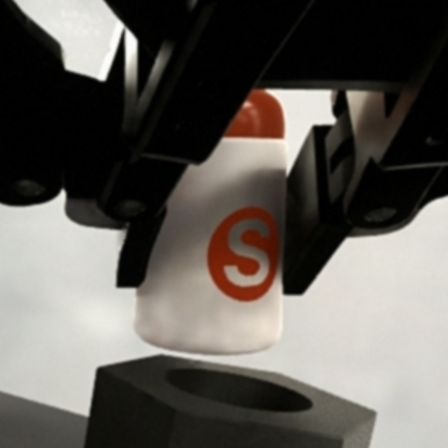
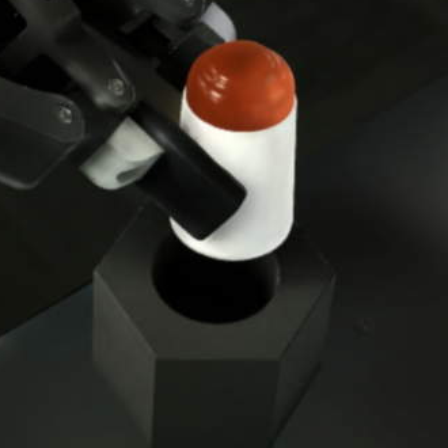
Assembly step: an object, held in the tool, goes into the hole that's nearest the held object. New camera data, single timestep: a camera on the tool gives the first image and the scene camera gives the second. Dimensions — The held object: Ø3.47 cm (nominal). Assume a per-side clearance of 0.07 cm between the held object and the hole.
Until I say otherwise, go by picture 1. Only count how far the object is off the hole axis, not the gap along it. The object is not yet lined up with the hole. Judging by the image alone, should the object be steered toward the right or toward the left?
Toward the right
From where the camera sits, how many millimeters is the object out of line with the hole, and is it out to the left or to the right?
9 mm, to the left
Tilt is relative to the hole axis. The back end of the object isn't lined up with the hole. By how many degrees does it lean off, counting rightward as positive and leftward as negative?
-6.6°
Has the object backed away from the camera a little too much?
No
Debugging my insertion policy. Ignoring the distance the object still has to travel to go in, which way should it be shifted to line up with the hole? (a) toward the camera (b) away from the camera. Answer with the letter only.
b
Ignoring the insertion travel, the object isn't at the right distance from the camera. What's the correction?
Move it farther from the camera.
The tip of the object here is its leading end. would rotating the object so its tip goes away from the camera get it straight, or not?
no
